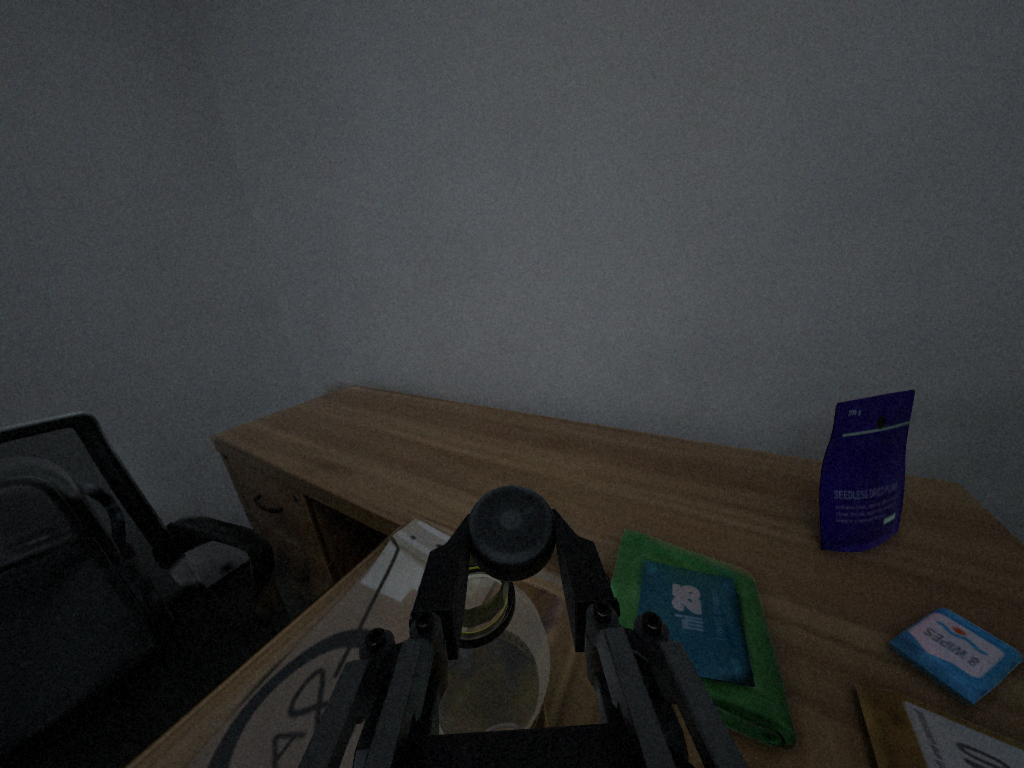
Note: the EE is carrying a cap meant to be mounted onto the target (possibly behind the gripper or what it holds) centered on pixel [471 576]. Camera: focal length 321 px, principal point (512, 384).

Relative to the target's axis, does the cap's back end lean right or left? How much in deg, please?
1 degree left
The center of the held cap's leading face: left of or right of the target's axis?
Right
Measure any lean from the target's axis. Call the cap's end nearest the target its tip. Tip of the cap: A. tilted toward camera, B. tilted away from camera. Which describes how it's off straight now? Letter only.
B
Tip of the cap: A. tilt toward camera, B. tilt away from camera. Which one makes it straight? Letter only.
A
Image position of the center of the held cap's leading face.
(512, 535)
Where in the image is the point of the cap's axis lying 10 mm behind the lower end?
(511, 523)
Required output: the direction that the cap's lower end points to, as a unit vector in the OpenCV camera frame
[0.04, 0.80, 0.59]
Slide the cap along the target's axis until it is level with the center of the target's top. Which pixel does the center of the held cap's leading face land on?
(515, 571)
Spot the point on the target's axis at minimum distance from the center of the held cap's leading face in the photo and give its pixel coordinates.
(465, 540)
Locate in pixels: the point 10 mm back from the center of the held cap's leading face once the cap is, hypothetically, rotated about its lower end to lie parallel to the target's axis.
(510, 517)
